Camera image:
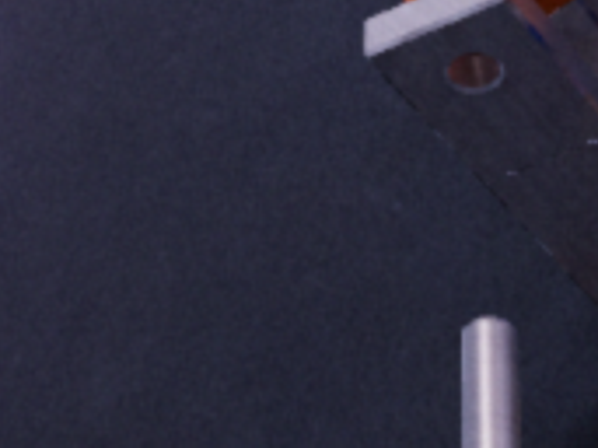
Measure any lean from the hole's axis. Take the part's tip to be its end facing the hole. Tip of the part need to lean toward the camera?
No
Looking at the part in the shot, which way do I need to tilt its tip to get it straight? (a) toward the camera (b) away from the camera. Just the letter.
b
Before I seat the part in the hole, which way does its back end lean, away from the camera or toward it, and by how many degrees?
Away from the camera, by 5 degrees.
